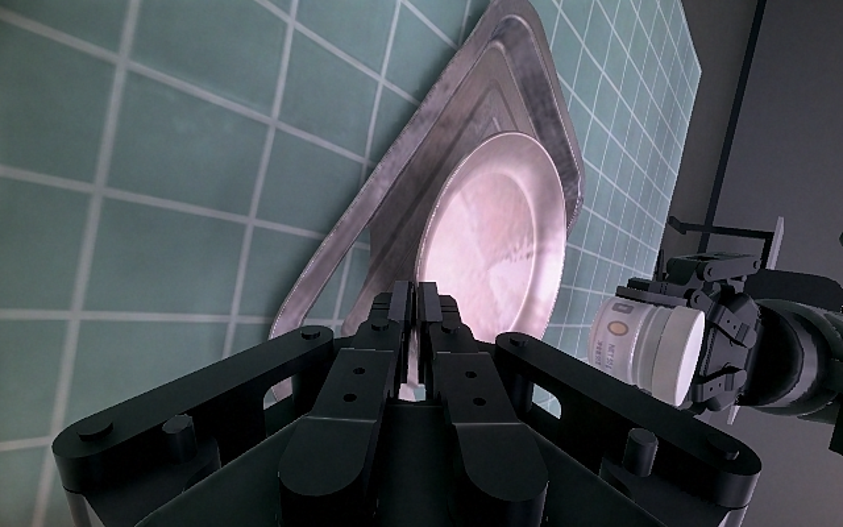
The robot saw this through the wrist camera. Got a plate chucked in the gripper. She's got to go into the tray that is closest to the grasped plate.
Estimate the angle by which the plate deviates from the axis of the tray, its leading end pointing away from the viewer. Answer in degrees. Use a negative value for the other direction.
-1

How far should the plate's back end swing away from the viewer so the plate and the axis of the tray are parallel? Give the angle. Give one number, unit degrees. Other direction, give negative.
-1

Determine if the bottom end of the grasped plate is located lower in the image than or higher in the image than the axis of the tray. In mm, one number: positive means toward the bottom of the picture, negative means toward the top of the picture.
11

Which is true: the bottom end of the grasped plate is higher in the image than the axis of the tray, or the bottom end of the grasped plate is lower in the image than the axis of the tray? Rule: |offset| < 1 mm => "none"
lower

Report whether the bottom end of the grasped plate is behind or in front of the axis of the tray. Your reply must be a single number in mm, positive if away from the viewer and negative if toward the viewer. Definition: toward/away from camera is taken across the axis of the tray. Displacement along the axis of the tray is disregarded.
-24

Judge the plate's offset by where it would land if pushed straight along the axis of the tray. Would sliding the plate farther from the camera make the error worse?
No
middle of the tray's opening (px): (482, 249)
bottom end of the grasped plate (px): (486, 270)
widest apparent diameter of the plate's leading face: 211 px
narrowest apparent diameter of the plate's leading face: 114 px
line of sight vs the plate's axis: 58 degrees
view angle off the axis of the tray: 56 degrees
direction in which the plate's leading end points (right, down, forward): [-0.74, -0.18, 0.65]
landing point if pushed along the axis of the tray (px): (455, 262)
